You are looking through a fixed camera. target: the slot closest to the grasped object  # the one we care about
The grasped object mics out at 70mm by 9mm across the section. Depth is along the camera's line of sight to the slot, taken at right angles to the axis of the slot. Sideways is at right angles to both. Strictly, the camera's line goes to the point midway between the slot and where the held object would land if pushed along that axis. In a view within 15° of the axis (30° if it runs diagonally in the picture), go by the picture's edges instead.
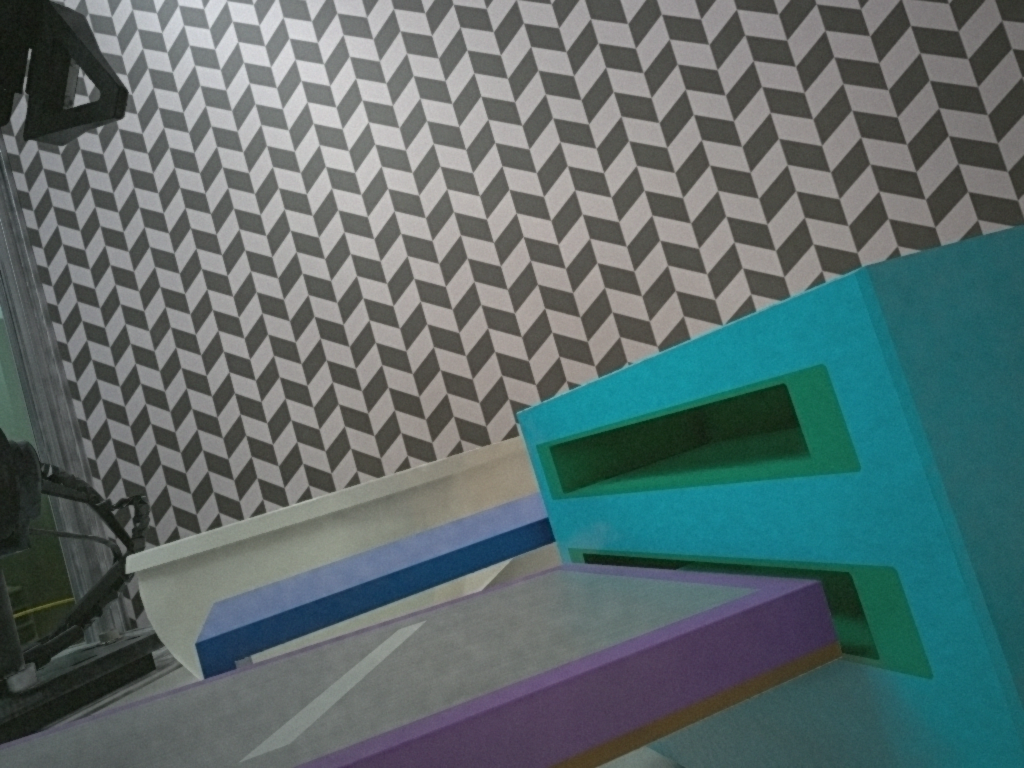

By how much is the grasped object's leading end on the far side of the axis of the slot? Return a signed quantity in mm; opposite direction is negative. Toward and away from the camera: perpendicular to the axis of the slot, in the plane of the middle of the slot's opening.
2.2

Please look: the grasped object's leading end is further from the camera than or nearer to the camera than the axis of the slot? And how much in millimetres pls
further, 2.2 mm

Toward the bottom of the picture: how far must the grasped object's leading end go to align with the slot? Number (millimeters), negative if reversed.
0.5

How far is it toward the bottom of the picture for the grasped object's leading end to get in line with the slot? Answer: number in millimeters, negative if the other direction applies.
0.5

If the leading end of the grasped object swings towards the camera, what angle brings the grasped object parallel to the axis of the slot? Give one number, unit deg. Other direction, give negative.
2

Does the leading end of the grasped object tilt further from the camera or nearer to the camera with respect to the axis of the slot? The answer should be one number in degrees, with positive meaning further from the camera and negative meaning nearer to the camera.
2

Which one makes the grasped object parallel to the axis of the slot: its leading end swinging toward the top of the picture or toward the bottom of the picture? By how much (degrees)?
up, 3°

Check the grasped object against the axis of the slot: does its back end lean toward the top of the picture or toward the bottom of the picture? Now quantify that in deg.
up, 3°
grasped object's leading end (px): (669, 596)
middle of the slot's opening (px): (688, 591)
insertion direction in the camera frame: [0.89, -0.25, 0.38]
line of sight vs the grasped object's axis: 60°
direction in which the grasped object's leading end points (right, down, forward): [0.90, -0.19, 0.38]
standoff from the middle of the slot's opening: 2.3 mm
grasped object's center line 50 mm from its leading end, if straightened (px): (366, 729)
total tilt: 3°
